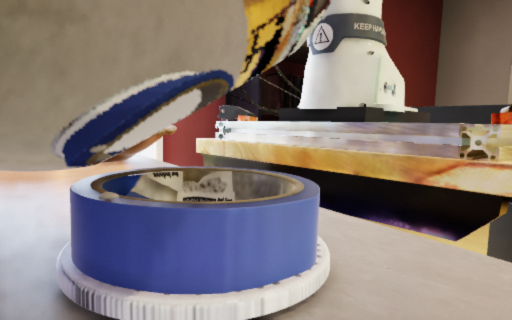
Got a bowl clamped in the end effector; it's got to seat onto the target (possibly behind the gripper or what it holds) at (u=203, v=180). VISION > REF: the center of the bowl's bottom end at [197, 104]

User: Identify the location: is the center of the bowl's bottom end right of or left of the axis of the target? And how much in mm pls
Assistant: left, 3 mm
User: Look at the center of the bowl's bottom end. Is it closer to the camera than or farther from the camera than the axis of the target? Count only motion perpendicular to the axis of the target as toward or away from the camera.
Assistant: closer
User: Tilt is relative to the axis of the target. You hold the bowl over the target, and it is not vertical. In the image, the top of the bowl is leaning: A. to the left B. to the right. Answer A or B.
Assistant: A
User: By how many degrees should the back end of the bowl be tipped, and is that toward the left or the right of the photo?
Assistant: 32°, toward the right.
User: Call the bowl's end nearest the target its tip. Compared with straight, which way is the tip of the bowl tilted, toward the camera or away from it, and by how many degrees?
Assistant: Away from the camera, 5°
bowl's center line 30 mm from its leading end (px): [153, 29]
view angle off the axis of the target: 81 degrees
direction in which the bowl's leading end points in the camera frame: [0.48, 0.84, 0.24]
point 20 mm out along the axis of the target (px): [204, 130]
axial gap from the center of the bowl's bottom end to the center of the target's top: 30 mm
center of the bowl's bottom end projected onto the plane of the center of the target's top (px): [196, 184]
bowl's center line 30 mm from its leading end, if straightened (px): [199, 21]
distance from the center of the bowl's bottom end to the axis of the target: 9 mm
